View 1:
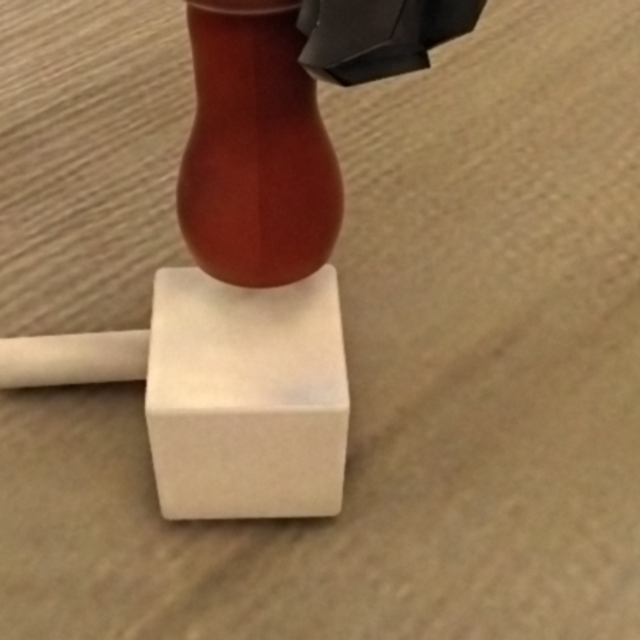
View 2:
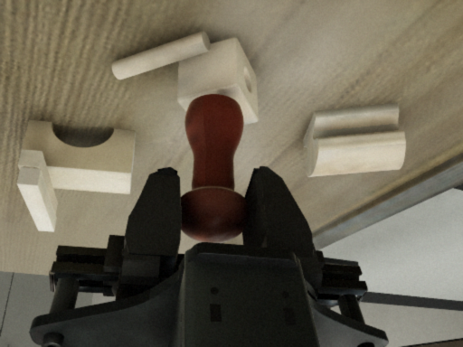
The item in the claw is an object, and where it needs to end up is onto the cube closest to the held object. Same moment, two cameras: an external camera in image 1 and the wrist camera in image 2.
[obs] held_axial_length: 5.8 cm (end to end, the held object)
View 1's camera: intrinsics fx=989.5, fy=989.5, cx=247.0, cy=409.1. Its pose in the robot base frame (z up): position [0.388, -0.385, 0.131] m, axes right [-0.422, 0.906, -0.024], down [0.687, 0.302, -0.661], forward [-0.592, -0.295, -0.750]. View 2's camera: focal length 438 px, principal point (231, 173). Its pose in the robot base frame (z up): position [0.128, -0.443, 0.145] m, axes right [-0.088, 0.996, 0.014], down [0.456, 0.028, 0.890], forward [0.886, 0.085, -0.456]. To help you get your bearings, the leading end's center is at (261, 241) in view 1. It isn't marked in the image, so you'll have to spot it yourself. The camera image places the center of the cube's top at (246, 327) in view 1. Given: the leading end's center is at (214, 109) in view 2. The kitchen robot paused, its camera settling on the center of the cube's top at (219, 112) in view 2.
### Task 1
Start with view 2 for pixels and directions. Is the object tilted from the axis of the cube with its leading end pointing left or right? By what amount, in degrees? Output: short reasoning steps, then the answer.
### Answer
Leading end at (214, 109)
50 mm back along its center line: (212, 219)
If it were straight, that would be at (214, 219)
The difference has a component of 1.6 px left
At about 2.68 px/mm, that's 1.6 / 2.68 = 0.6 mm
Its tail end leans asin(0.6 / 50) = 1° that way, so its leading end points right
=> 1° right
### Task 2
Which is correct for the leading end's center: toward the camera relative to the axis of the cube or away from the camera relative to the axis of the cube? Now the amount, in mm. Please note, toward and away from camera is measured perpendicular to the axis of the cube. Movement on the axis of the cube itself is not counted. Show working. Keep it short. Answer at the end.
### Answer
View 2: leading end at (214, 109), cube at (219, 112)
View 1: leading end at (261, 241), cube at (246, 327)
Let g be the gap along the axis, d the offset away from view 2's camera, and s the offset to the right in view 2
s ≈ -2.0 mm
In view 2 it looks -1.5 mm out along the axis: 0.82 g + 0.57 d = -1.5
In view 1 it looks 12.9 mm out along the axis: 0.72 g - 0.64 d - 0.27 s = 12.9
Solving: g = 6.5 mm, d = -12.0 mm
=> 12.0 mm toward
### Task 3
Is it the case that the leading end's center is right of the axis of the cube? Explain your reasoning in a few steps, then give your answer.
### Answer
Leading end at (214, 109), cube at (219, 112)
Gap along the axis ≈ 6.6 mm
Pushed straight on, it lands at (214, 96)
Its miss has a component of 4.6 px left
Scale that way ≈ 2.25 px/mm
Offset = 4.6 / 2.25 = 2.0 mm
=> no
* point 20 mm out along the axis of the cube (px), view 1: (242, 219)
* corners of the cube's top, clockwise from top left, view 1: (154, 264), (335, 259), (351, 400), (143, 405)
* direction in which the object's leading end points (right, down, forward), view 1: [0.04, 0.66, 0.75]
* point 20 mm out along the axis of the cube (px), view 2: (219, 150)
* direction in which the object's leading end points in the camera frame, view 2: [0.00, -0.89, 0.45]
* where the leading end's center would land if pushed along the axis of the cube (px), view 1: (262, 274)
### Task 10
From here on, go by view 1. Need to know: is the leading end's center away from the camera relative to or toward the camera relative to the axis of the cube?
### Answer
away
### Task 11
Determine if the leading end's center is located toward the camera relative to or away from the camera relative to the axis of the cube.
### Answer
away
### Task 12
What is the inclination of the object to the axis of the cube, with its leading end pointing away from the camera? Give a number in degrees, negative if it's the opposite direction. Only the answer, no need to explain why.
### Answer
0
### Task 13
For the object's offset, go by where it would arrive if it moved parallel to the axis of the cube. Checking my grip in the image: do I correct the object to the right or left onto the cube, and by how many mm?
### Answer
Left, 2.7 mm
